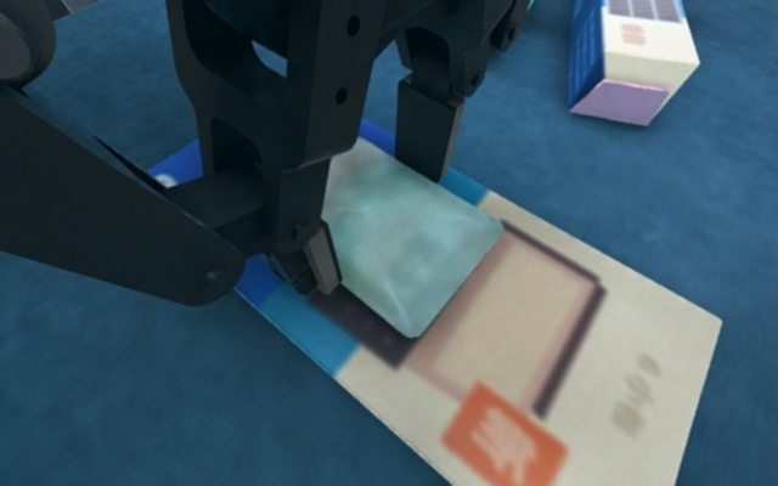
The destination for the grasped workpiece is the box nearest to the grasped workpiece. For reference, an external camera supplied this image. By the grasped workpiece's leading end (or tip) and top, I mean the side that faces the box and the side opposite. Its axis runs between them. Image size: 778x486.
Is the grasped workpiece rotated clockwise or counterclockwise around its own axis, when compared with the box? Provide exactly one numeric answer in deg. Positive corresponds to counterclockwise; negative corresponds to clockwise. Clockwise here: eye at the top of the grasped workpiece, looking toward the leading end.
-1
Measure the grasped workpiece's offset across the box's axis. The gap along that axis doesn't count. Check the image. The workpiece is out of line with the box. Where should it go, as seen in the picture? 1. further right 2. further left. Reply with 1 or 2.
1
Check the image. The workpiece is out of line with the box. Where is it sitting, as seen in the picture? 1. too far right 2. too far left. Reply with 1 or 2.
2
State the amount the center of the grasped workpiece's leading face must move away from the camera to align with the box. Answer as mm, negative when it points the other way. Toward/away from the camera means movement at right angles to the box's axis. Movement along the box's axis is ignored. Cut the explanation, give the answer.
-11.1
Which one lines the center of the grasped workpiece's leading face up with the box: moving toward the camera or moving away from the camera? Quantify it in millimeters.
Toward, 11.1 mm
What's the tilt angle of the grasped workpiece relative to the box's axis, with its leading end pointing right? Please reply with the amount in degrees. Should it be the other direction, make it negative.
0
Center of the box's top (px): (391, 245)
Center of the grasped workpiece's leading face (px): (372, 215)
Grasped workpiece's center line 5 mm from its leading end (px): (371, 207)
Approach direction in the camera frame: [-0.01, 0.49, 0.87]
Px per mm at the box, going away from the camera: 2.3
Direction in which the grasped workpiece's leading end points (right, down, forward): [-0.02, 0.49, 0.87]
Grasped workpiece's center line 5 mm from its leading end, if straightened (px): (371, 207)
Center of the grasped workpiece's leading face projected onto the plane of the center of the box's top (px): (372, 220)
